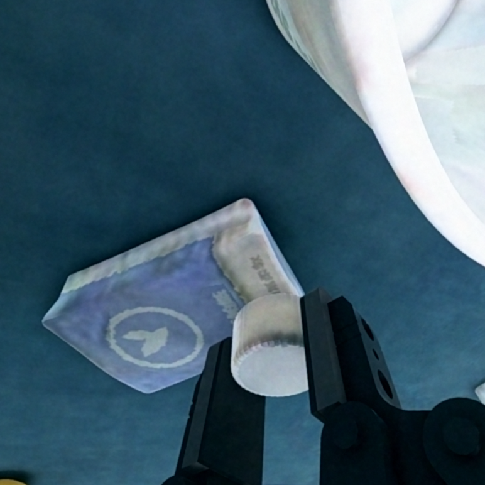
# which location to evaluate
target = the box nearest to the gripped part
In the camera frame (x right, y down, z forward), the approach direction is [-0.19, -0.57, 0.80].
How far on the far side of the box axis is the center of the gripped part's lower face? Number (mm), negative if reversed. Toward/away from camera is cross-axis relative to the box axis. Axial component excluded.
-7
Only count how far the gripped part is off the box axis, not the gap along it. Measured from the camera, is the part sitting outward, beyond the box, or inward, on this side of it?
Inward
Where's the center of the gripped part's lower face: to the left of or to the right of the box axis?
Right
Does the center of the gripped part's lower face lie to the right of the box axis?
Yes
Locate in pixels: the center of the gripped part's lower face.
(279, 325)
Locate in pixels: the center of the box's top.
(191, 328)
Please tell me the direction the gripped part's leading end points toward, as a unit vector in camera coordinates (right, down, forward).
[-0.09, -0.57, 0.81]
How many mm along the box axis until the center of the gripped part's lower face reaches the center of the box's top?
8 mm
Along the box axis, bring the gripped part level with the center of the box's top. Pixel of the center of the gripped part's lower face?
(275, 306)
